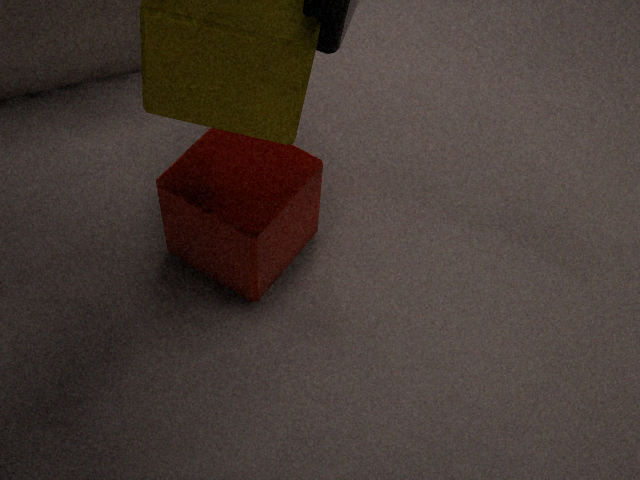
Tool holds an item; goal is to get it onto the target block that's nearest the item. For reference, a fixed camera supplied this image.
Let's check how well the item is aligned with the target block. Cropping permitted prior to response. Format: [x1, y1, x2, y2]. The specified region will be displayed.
[40, 0, 430, 390]
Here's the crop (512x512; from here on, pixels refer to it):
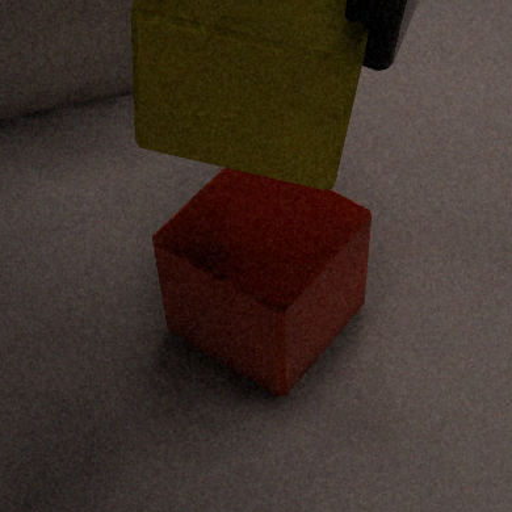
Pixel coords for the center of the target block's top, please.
(263, 223)
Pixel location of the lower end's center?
(253, 98)
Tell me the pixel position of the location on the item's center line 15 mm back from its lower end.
(261, 28)
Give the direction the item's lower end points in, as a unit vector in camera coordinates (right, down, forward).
[-0.16, 0.50, 0.85]
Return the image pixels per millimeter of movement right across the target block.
5.6
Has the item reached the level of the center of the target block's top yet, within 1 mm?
no
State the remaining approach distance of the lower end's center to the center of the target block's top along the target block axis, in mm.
32 mm
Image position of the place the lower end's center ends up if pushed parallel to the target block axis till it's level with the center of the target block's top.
(259, 232)
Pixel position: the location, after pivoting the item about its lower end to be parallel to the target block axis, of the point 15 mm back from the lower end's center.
(249, 20)
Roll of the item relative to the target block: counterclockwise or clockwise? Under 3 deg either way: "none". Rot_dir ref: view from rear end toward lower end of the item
counterclockwise
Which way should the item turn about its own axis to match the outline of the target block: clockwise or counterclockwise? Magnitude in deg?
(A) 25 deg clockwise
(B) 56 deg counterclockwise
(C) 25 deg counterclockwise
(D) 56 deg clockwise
A
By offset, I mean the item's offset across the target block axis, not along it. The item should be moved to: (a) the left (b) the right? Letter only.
b
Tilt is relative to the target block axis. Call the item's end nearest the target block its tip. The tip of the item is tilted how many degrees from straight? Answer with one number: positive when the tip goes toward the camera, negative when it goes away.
-6°
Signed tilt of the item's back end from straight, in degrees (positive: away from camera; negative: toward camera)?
-6°
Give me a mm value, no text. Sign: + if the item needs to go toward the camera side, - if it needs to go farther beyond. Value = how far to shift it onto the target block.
-2
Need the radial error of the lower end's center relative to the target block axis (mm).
2 mm
